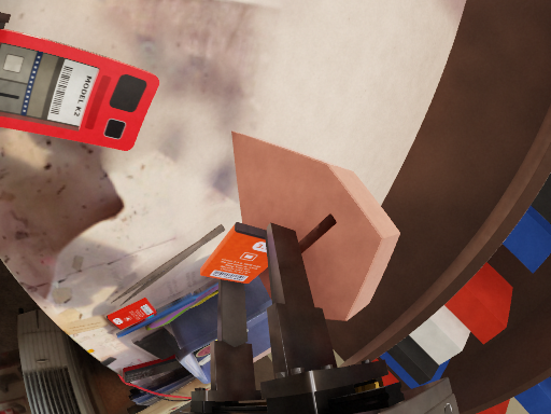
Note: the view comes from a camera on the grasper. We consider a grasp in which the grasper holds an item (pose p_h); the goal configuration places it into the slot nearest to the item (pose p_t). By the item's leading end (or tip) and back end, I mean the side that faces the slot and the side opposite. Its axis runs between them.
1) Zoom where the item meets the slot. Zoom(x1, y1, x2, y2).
zoom(130, 180, 350, 400)
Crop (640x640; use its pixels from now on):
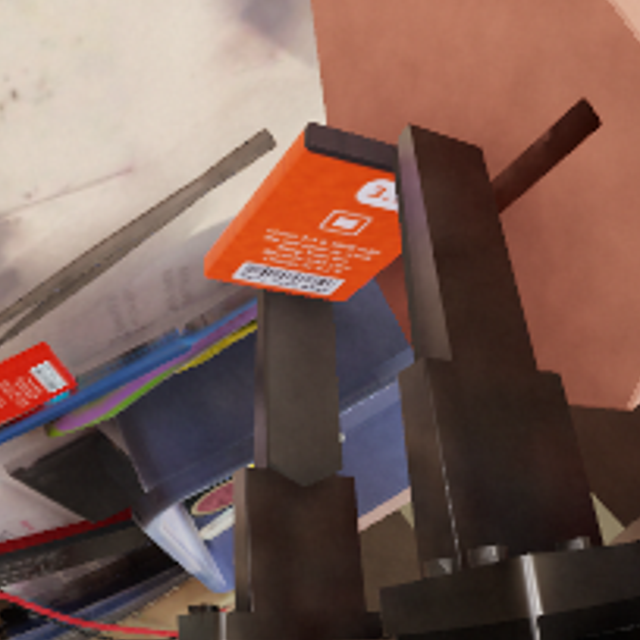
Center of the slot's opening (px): (498, 194)
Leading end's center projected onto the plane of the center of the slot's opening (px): (417, 238)

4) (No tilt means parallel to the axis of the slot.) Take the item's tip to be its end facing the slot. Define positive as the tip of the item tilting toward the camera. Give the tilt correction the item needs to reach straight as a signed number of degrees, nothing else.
-12

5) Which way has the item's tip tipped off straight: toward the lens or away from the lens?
Toward the lens, by 12°.

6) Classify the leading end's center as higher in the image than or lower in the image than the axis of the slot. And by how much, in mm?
Lower, 5.5 mm

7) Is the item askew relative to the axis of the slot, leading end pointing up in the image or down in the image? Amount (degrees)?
Down, 20 degrees

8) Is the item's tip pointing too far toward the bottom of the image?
Yes

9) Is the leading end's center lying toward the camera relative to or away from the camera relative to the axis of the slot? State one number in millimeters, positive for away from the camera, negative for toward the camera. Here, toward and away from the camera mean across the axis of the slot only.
23.4
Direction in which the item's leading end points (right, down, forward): [0.83, 0.28, 0.49]
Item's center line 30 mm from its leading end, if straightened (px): (285, 264)

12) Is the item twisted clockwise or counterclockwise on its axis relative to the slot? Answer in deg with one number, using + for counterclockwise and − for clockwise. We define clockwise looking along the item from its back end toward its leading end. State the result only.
-3

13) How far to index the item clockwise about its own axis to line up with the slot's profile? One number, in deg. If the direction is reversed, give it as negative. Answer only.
-3
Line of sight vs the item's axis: 59 degrees
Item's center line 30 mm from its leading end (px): (267, 213)
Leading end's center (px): (402, 242)
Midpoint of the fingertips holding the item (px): (355, 231)
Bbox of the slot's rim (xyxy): [412, 95, 603, 275]
